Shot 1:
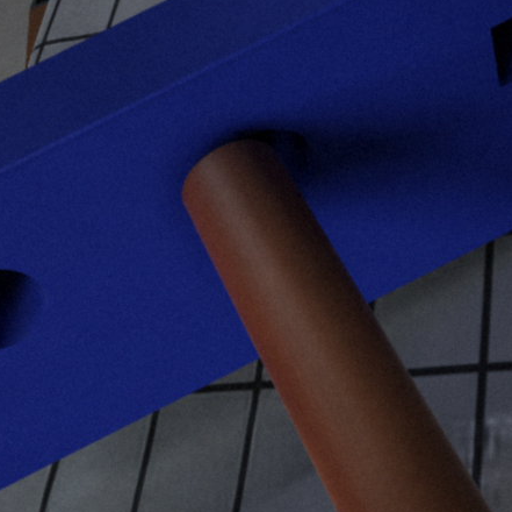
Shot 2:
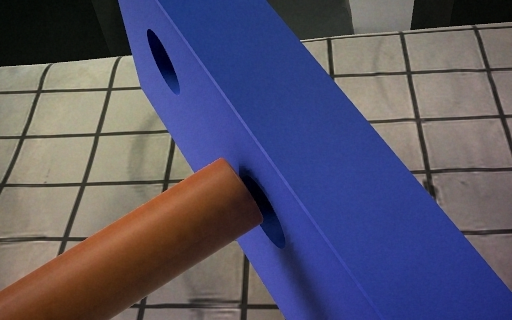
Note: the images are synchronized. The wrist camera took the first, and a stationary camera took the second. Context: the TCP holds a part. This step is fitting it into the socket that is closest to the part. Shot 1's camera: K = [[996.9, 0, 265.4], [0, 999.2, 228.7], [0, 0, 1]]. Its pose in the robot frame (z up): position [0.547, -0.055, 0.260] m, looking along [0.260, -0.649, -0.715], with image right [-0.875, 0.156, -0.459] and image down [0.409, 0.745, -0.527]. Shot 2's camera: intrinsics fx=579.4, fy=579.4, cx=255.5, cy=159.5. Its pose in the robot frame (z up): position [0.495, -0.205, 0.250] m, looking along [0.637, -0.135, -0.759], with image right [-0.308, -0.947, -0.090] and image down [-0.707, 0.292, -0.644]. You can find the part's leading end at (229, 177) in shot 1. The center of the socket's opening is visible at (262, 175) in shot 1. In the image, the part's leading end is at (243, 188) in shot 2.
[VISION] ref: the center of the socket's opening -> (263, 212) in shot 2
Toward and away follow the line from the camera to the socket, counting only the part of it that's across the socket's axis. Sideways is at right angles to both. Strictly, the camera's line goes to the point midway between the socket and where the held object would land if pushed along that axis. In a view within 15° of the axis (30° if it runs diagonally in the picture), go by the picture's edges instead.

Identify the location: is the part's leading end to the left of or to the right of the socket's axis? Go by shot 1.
Left
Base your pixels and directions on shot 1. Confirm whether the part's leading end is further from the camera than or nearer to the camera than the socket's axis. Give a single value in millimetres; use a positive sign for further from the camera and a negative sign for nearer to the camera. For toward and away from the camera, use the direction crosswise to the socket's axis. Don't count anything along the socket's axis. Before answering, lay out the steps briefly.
Shot 1: leading end at (229, 177), socket at (262, 175)
Shot 2: leading end at (243, 188), socket at (263, 212)
Let g be the gap along the axis, d the offset away from shot 1's camera, and s the offset to the right in shot 1
s ≈ -7.5 mm
In shot 1 it looks -3.5 mm out along the axis: 0.69 g + 0.72 d + 0.02 s = -3.5
In shot 2 it looks 2.0 mm out along the axis: 0.97 g + 0.22 d - 0.1 s = 2.0
Solving: g = 3.0 mm, d = -7.5 mm
So: -7.5
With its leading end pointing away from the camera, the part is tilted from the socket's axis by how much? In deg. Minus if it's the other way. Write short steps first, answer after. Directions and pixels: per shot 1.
Leading end at (229, 177)
50 mm back along its center line: (316, 335)
If it were straight, that would be at (305, 321)
The difference has a component of 19.8 px further from the camera
At about 2.88 px/mm, that's 19.8 / 2.88 = 6.9 mm
Its tail end leans asin(6.9 / 50) = 8° that way, so its leading end points nearer to the camera
So: -8
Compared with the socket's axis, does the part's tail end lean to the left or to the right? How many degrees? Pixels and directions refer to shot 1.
Right, 1°
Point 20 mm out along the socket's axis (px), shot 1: (291, 225)
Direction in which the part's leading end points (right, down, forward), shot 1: [-0.40, -0.71, 0.58]
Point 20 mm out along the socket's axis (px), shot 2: (211, 239)
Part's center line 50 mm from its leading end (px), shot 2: (112, 270)
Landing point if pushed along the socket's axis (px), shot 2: (251, 184)
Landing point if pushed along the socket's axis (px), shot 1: (225, 170)
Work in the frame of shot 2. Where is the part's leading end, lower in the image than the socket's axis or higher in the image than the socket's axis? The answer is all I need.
Higher
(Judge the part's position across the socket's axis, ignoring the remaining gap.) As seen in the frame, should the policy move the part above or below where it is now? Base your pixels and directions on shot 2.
Below
